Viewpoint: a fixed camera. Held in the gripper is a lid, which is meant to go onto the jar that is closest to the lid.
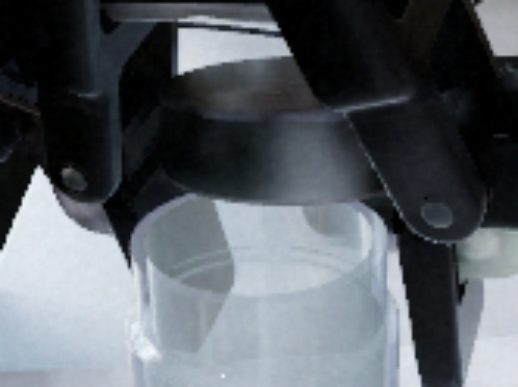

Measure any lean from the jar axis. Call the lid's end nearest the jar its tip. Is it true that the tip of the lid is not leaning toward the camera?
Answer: No
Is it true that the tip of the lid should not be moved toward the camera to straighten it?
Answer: Yes
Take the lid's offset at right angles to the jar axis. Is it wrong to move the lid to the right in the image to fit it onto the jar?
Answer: Yes
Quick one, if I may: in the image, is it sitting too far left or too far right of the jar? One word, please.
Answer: right
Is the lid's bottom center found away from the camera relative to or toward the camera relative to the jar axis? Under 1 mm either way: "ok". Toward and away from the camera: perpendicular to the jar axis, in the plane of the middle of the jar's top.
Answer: away
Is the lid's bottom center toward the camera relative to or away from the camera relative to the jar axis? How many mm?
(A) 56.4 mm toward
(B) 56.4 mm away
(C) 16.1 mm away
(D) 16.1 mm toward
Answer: C
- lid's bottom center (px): [300, 162]
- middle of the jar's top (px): [258, 235]
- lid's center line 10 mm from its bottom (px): [298, 101]
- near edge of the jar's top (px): [258, 304]
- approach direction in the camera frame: [0.00, 0.94, 0.34]
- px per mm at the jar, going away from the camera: 3.2
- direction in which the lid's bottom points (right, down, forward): [0.02, 0.98, 0.22]
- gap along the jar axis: 4.5 mm
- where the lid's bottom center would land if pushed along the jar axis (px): [301, 187]
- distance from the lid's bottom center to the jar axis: 17.5 mm
